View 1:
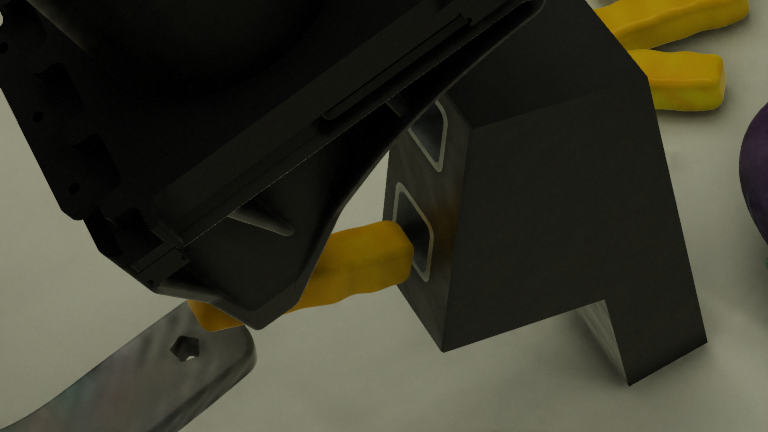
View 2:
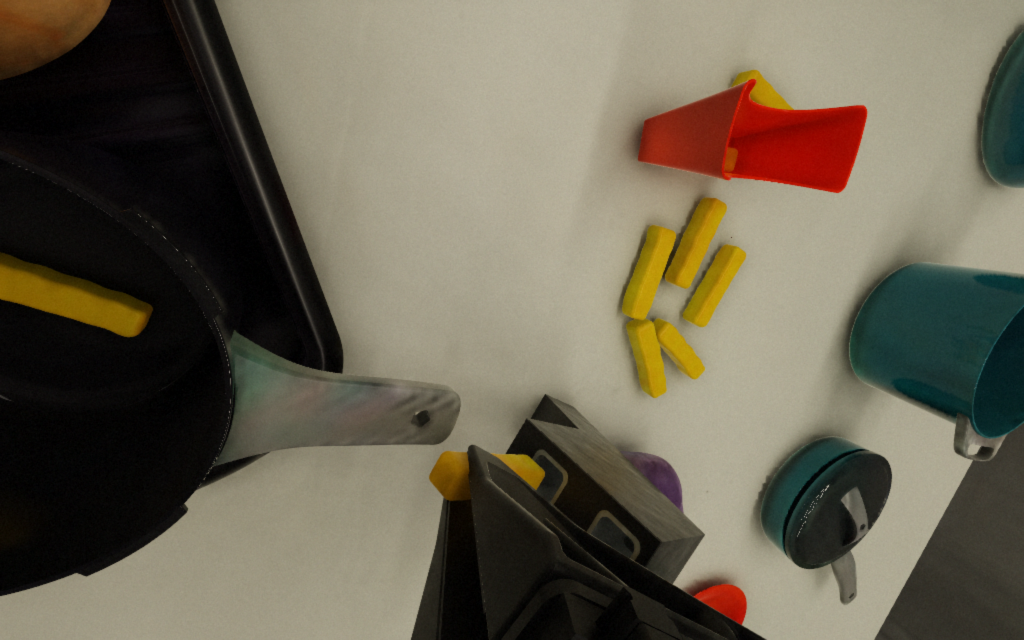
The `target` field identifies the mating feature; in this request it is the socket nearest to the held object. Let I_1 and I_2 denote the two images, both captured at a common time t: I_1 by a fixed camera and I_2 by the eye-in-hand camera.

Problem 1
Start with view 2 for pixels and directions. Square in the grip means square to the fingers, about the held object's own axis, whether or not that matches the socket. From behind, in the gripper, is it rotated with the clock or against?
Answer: against
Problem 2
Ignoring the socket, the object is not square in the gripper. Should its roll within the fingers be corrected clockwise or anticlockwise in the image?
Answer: Clockwise
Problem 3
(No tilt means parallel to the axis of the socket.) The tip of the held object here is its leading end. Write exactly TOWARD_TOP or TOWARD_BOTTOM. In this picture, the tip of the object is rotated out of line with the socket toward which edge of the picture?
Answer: TOWARD_TOP
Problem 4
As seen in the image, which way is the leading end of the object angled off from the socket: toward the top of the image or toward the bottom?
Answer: top
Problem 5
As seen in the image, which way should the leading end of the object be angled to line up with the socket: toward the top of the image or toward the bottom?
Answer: bottom
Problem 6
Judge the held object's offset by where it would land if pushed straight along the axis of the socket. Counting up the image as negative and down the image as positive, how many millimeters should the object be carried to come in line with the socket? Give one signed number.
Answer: +2 mm
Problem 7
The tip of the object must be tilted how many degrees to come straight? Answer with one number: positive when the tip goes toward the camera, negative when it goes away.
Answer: +4°
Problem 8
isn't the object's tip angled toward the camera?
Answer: no
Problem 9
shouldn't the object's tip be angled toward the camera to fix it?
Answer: yes
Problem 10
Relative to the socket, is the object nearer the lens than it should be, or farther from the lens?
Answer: Farther
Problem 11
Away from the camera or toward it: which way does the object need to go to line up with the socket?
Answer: toward
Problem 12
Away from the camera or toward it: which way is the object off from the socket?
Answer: away
